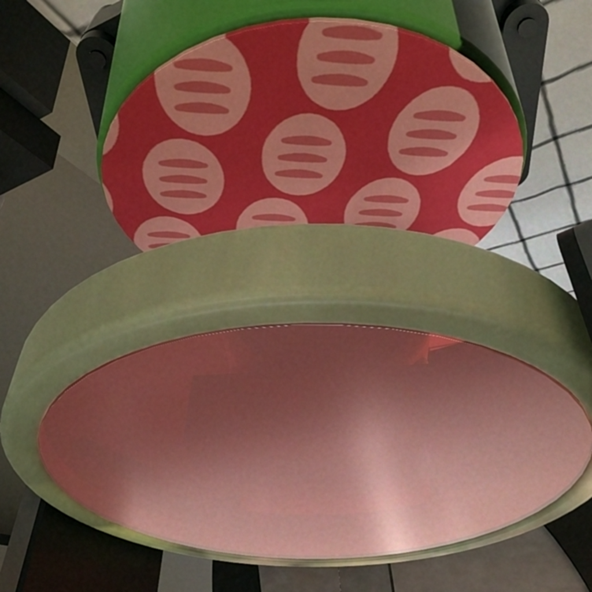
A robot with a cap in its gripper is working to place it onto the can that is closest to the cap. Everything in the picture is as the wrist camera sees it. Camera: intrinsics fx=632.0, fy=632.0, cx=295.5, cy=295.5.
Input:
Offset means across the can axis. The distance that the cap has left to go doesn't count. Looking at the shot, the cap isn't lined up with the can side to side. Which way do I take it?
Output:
Right
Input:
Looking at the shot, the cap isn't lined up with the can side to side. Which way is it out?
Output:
Left
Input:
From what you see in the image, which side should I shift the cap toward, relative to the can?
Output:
The right
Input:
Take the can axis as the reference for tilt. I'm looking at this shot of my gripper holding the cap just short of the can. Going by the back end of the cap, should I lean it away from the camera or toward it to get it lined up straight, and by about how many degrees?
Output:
Away from the camera, 8.0°
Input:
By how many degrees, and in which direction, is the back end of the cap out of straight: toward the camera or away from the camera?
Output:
8.0°, toward the camera
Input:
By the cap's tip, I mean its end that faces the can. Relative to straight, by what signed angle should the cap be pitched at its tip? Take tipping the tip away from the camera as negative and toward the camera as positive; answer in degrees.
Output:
+8.0°
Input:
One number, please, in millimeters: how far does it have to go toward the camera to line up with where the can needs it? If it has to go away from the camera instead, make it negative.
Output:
-2.8 mm
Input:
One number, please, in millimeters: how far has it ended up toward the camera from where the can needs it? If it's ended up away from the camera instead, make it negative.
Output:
+2.8 mm
